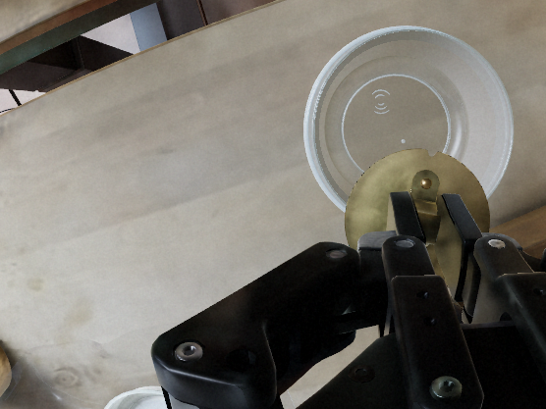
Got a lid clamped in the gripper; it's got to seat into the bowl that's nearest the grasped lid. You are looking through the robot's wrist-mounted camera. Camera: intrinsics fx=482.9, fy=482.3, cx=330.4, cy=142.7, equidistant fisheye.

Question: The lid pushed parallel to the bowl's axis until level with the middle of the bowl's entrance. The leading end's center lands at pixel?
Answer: (415, 218)
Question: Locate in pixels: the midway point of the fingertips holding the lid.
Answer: (420, 221)
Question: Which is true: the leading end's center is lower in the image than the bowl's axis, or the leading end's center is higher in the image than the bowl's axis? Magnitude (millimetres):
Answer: Lower, 36.9 mm
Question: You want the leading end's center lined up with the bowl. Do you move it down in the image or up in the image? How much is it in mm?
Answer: Up, 36.9 mm
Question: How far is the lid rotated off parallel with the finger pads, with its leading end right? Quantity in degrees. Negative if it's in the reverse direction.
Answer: +6
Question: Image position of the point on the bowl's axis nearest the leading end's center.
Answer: (418, 130)
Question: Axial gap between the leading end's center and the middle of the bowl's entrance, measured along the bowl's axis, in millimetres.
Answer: Can't tell exactly when looking along the axis: about 1 to 22 mm. A side view would settle it.
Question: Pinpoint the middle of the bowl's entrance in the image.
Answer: (416, 130)
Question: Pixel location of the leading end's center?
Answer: (417, 221)
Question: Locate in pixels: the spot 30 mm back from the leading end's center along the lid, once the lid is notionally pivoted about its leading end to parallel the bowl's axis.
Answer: (431, 238)
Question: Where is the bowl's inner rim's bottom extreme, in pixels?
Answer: (414, 230)
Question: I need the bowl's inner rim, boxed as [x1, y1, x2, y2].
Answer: [315, 31, 510, 229]
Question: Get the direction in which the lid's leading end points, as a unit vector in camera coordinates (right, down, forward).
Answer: [0.11, 0.06, 0.99]
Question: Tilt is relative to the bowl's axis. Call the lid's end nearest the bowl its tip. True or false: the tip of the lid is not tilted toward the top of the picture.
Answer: True
